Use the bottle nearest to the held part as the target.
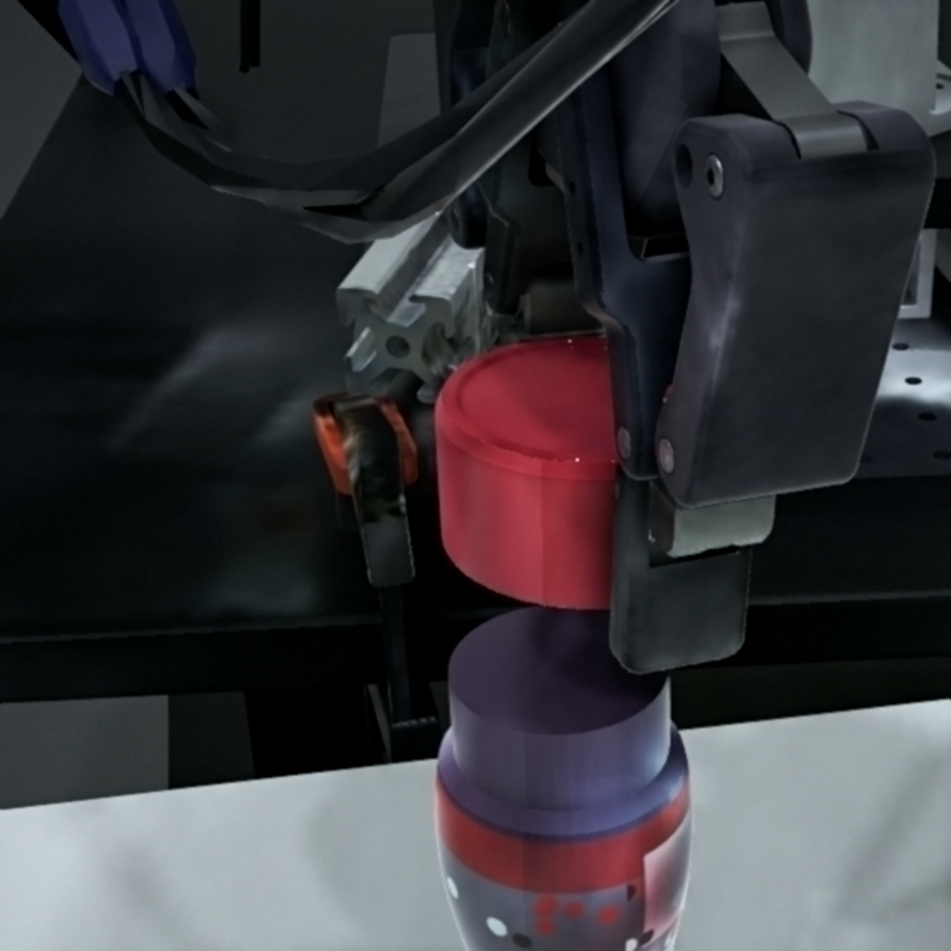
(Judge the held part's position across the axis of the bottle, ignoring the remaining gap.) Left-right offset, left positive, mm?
-6.2 mm

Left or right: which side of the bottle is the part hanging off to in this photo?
right

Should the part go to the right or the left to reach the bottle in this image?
The left

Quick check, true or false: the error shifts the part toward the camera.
True

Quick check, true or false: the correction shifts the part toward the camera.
False

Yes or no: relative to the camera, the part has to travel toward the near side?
No

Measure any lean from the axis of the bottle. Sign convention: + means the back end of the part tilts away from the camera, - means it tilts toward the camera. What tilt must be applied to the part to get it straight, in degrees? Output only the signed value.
-3

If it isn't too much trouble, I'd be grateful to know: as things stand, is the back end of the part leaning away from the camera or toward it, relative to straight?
Away

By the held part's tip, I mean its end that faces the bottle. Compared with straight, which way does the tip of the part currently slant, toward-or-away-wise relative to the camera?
Toward the camera
